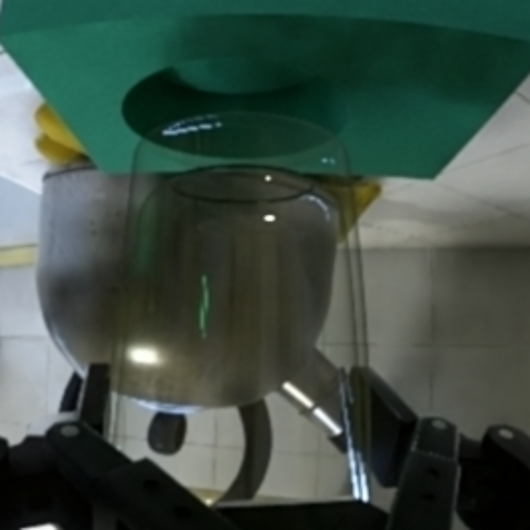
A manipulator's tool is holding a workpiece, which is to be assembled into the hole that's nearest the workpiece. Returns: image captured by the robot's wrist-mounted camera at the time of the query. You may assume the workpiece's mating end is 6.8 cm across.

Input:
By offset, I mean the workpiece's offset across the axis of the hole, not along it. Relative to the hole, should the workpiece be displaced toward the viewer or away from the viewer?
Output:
Away from the viewer
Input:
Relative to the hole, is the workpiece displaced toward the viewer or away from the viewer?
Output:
Toward the viewer
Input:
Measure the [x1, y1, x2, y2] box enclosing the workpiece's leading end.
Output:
[139, 108, 341, 173]
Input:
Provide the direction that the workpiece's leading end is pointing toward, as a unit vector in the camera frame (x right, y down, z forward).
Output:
[0.02, -1.00, -0.03]
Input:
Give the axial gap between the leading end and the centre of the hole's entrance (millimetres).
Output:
11.7 mm
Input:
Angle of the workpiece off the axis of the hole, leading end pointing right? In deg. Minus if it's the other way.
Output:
-0.8
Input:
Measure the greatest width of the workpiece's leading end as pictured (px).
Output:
203 px
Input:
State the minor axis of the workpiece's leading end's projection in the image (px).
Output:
66 px
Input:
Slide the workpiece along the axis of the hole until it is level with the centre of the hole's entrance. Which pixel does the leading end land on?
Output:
(240, 112)
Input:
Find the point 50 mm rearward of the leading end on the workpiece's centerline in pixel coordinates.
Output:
(241, 313)
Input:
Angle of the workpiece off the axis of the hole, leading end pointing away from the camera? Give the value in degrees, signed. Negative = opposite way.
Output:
-4.5
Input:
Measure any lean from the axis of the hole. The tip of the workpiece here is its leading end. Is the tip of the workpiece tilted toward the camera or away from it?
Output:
toward
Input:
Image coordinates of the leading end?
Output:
(240, 146)
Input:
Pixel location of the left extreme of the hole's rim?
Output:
(123, 119)
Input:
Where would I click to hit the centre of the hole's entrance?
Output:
(235, 117)
